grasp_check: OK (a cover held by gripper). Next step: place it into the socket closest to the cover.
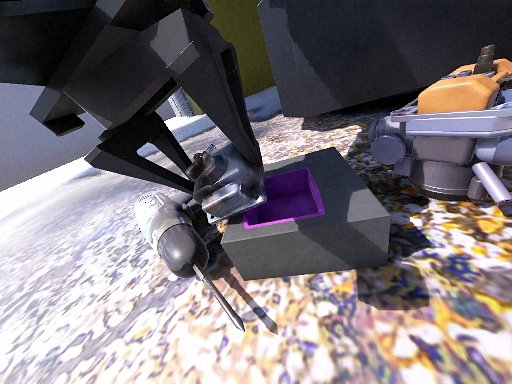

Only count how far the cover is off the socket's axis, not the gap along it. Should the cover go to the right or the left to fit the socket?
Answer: It should go to the right.
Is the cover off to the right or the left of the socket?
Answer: It's off to the left.
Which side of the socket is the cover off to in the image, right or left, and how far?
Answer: Left, 31.7 mm
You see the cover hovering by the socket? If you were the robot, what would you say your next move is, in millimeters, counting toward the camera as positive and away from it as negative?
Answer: +10.4 mm
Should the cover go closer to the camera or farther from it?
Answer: Closer
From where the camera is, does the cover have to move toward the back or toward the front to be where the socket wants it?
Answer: front
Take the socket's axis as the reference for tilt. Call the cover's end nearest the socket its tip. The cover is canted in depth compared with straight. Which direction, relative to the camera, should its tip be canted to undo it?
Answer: Toward the camera
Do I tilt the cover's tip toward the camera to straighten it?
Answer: Yes.
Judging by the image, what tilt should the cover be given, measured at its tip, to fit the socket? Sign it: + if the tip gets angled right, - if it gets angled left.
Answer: -19°
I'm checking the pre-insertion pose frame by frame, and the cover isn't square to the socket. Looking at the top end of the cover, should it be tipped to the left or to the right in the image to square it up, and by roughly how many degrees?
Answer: To the right, about 19°
